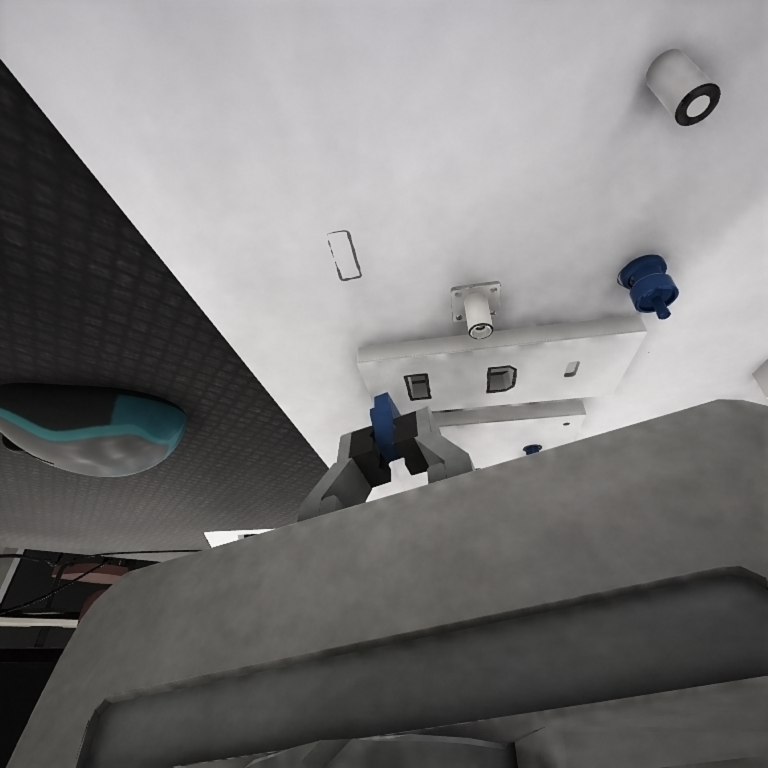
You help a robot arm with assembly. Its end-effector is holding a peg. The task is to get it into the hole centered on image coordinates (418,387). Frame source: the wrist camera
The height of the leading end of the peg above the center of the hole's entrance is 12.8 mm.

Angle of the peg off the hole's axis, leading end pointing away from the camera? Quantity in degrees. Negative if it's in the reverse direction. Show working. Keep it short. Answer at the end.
If it were straight, the peg would be seen about 61° from end-on
It's seen about 40° from end-on
Its tail end leans 61 - 40 = 21° toward the camera, so its leading end points away from the camera
Final answer: 21
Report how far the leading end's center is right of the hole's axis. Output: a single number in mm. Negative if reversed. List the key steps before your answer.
Leading end at (389, 409), hole at (418, 387)
Gap along the axis ≈ 12.8 mm
Pushed straight in, it lands at (389, 384)
Its miss has a component of 29.0 px left
Scale that way ≈ 2.21 px/mm
Offset = 29.0 / 2.21 = 13.1 mm
Final answer: -13.1
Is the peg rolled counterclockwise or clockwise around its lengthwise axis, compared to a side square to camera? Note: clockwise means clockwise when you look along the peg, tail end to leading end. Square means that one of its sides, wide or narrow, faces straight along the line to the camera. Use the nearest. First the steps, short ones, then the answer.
Across its leading end, its midline runs from (383, 411) to (396, 406)
Square to the camera, that would run from (382, 409) to (396, 408)
So it's rolled about 22° counterclockwise
Final answer: Counterclockwise
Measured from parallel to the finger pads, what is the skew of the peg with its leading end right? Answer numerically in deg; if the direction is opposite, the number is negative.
-1
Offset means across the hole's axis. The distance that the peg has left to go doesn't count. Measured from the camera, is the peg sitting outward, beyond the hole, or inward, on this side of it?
Inward
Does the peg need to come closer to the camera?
No.
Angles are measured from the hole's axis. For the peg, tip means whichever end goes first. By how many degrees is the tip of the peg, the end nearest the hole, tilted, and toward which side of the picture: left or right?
3° to the left
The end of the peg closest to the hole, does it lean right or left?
It leans left.
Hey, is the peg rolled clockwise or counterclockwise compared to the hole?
Counterclockwise
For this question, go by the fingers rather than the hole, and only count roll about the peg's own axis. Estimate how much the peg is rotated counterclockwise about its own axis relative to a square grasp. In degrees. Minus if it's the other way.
1
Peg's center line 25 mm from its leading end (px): (392, 451)
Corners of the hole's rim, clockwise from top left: (407, 377), (424, 375), (428, 397), (412, 399)
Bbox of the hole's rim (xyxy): [407, 375, 428, 399]
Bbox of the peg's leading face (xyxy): [374, 391, 404, 425]
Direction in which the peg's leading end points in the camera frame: [-0.03, -0.60, 0.80]
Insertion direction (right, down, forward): [-0.01, -0.84, 0.54]
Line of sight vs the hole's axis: 58°
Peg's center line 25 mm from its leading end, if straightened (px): (390, 463)
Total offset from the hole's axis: 13.7 mm
